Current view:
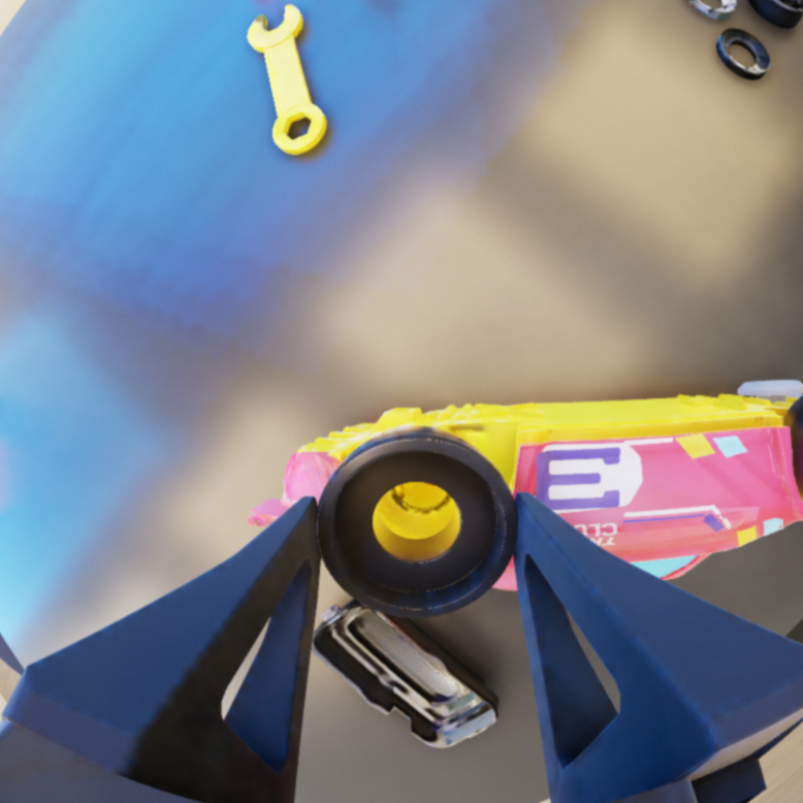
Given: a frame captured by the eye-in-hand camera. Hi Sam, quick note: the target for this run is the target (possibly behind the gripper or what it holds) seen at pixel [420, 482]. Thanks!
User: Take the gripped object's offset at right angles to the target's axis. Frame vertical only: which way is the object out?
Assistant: Toward the bottom
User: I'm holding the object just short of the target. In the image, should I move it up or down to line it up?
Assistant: up
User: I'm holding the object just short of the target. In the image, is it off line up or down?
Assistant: down
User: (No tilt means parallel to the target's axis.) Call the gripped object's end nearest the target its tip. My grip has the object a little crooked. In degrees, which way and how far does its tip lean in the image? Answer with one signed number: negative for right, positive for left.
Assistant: 11°
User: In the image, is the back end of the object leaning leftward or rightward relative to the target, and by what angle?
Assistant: Rightward, 11°
